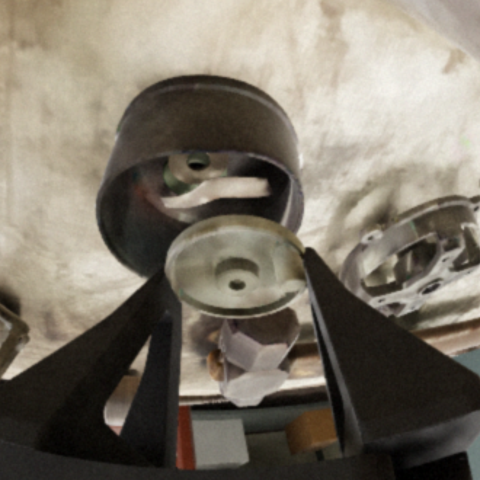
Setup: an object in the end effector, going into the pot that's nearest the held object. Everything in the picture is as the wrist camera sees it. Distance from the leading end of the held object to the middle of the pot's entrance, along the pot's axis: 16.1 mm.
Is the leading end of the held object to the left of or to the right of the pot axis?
right
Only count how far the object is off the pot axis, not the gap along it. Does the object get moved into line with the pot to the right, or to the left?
left
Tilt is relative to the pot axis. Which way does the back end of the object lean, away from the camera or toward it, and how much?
Toward the camera, 4.9 degrees.
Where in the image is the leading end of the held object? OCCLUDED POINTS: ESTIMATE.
(236, 266)
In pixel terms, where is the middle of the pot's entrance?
(200, 233)
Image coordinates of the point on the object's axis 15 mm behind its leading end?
(235, 304)
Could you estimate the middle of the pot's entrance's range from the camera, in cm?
13.7 cm
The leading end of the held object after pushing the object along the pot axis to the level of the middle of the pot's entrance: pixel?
(229, 229)
